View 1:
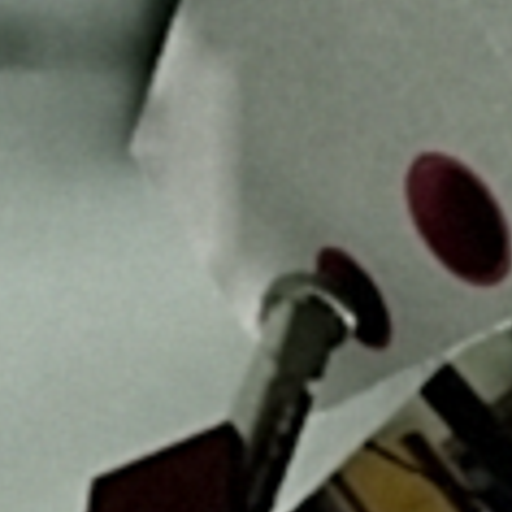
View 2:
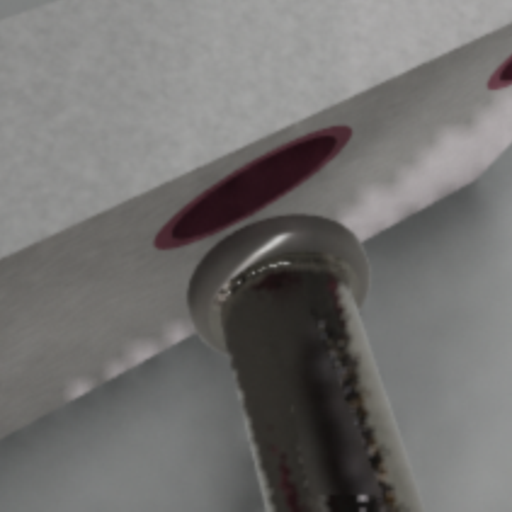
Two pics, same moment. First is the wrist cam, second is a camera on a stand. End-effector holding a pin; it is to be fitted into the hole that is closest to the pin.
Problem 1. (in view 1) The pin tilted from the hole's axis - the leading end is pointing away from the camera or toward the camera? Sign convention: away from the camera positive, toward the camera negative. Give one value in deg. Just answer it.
26

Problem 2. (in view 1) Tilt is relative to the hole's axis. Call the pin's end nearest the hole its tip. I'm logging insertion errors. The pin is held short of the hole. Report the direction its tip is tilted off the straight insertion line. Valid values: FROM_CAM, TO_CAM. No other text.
FROM_CAM

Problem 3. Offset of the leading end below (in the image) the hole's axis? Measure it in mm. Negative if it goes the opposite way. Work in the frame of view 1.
-2.6

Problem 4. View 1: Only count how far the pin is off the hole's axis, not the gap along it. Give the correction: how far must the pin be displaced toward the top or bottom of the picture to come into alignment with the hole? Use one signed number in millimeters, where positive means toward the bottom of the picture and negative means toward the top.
+2.6 mm

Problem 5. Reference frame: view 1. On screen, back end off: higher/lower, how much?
Lower, 25°

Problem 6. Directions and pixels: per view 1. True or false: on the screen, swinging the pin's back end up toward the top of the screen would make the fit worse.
False

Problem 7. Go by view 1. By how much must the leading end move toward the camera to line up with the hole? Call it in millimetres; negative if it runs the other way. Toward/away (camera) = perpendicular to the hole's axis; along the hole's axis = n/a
-1.6
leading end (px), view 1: (311, 306)
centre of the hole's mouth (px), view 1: (352, 298)
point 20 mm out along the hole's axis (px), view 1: (260, 356)
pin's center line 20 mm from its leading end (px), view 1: (276, 391)
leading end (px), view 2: (277, 275)
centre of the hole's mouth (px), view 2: (256, 187)
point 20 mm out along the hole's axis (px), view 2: (367, 366)
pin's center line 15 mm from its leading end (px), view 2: (313, 397)
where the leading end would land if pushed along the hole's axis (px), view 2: (233, 205)
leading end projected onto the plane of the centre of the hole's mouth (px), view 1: (347, 283)
